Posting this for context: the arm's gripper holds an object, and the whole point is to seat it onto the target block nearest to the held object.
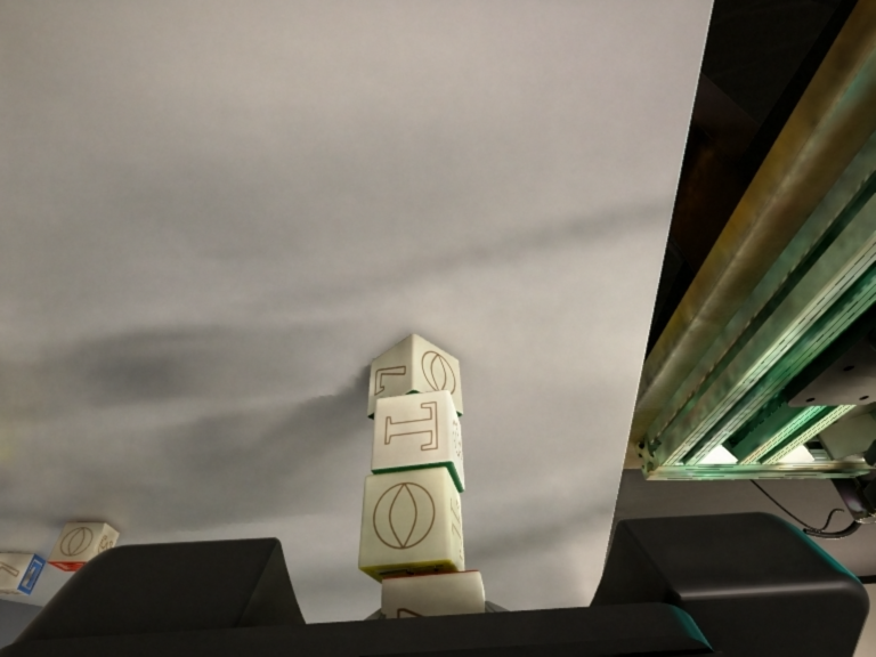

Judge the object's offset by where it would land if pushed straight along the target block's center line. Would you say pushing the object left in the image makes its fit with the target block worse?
No
